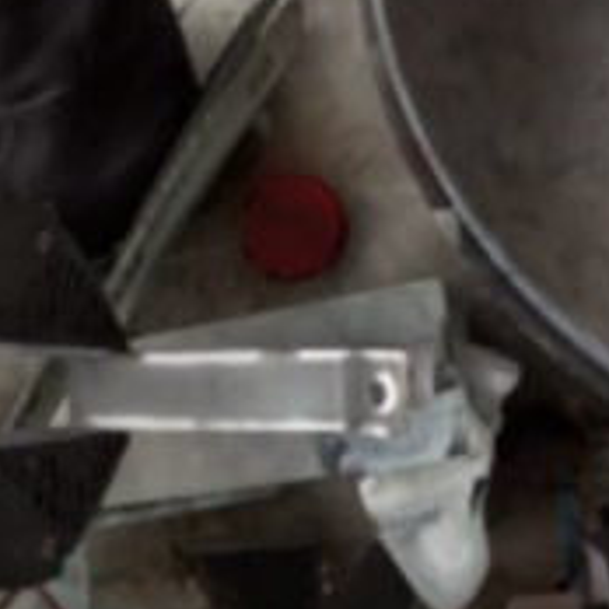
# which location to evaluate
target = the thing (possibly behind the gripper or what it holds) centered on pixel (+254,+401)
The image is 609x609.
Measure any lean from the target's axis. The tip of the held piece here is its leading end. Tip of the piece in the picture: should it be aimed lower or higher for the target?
lower
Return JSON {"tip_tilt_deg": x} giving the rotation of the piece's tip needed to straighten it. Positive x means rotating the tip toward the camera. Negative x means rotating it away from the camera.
{"tip_tilt_deg": 8}
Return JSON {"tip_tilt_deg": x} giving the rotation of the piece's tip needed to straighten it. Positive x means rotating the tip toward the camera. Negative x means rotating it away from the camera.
{"tip_tilt_deg": 8}
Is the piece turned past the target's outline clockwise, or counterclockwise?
clockwise
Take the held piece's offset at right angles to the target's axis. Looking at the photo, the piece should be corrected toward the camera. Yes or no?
No
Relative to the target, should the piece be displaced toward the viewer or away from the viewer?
Away from the viewer
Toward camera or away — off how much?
12 mm toward the camera.
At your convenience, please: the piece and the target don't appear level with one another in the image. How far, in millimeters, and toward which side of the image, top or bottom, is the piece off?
Toward the top, 6 mm
